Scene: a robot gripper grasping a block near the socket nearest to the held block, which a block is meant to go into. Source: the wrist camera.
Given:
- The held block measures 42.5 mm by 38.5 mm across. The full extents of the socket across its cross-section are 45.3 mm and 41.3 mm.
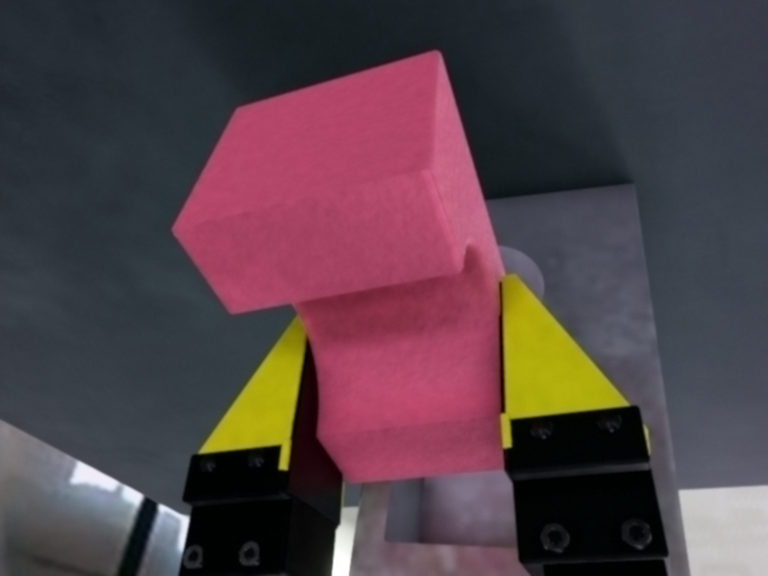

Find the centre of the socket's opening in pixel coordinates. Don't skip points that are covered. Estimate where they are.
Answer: [471, 469]
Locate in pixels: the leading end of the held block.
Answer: [439, 404]
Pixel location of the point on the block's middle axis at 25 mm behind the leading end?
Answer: [408, 336]
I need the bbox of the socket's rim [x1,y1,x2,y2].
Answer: [383, 401, 557, 550]
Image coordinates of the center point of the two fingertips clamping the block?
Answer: [416, 326]
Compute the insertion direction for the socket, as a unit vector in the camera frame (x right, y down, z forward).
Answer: [0.29, 0.61, 0.74]
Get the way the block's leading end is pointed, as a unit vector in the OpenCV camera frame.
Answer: [0.33, 0.70, 0.63]
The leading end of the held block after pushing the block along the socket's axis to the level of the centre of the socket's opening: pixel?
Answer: [465, 461]
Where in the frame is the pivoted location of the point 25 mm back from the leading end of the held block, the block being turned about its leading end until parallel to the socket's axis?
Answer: [413, 348]
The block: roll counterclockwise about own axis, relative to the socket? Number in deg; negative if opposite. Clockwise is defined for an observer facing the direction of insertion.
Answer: 5
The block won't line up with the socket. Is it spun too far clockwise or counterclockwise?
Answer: It's spun 5° too far counterclockwise.
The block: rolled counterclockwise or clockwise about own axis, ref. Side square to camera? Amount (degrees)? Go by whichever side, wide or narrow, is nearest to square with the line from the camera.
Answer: 22° clockwise
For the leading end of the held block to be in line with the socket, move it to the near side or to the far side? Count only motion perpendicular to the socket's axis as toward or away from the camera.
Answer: Near side
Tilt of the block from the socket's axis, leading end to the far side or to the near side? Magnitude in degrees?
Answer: 8° to the near side
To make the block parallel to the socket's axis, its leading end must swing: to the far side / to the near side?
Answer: Far side
